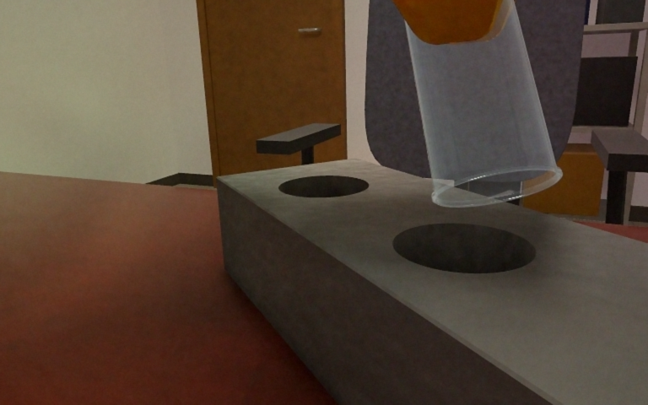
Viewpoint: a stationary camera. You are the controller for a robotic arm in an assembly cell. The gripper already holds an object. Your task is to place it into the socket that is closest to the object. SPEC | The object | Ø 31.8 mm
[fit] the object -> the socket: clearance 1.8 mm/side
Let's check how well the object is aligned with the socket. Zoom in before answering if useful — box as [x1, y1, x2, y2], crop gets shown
[248, 0, 648, 400]
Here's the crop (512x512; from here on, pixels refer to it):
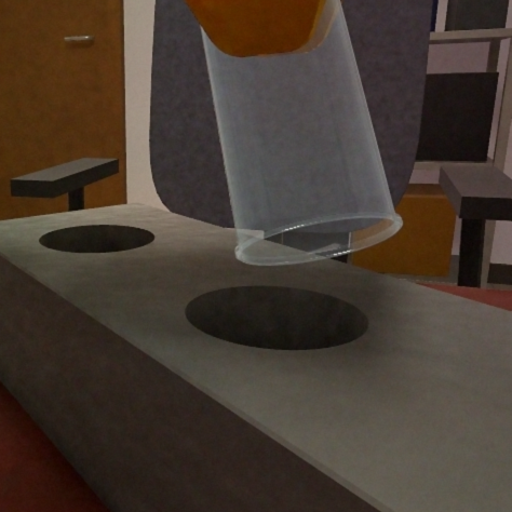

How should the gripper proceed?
Tilt the object's back end 15° right, pivoting on its leading end. Move the object 7.2 mm left and 4.6 mm to the near side. Then push it straight in.

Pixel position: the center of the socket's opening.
[273, 313]

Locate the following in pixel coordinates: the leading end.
[315, 240]

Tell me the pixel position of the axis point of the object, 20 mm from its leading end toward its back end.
[294, 141]

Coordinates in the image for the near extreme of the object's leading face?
[316, 261]

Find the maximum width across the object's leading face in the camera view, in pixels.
171

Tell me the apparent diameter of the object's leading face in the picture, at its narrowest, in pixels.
37

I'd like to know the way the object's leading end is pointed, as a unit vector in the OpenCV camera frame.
[0.27, 0.95, 0.18]

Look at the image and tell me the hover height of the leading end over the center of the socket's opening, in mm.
14.4

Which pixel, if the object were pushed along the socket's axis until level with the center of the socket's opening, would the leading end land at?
[311, 308]

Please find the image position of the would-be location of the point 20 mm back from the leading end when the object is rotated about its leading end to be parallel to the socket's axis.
[322, 138]
